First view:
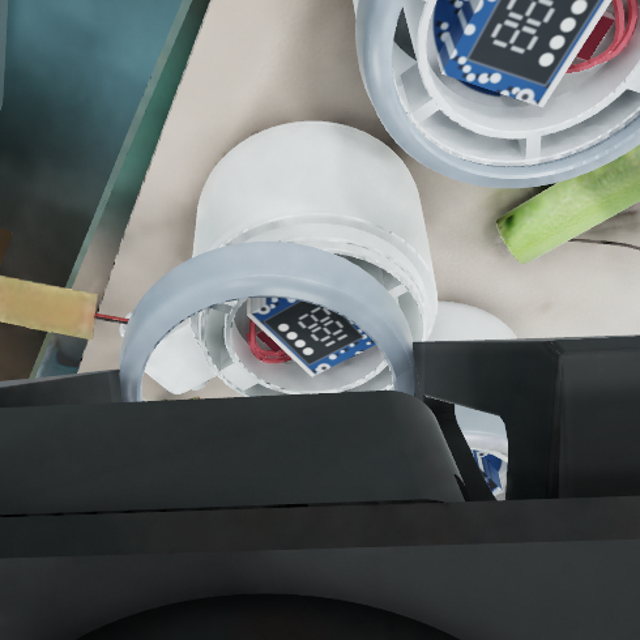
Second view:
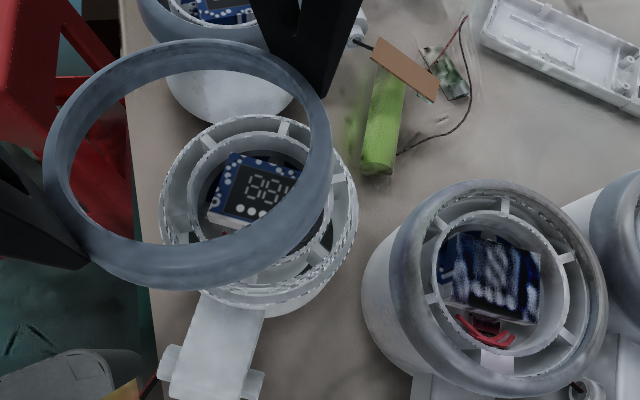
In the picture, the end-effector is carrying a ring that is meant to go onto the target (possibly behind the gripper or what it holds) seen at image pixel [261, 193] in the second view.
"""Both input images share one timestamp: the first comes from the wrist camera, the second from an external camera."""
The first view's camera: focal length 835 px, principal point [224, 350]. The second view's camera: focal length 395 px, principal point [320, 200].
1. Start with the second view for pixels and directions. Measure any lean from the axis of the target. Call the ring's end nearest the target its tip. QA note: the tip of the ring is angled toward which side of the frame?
Right
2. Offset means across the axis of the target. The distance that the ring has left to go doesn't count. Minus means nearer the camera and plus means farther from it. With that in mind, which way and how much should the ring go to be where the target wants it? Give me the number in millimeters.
-3 mm
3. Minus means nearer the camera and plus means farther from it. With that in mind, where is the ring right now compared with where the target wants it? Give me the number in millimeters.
+3 mm
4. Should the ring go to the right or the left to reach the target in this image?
The right
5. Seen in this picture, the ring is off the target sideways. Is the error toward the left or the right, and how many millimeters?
Toward the left, 13 mm
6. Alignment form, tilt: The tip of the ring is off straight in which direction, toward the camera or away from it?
The tip is off straight by 7.9° toward the camera.
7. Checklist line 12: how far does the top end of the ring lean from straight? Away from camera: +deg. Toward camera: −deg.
7.9°
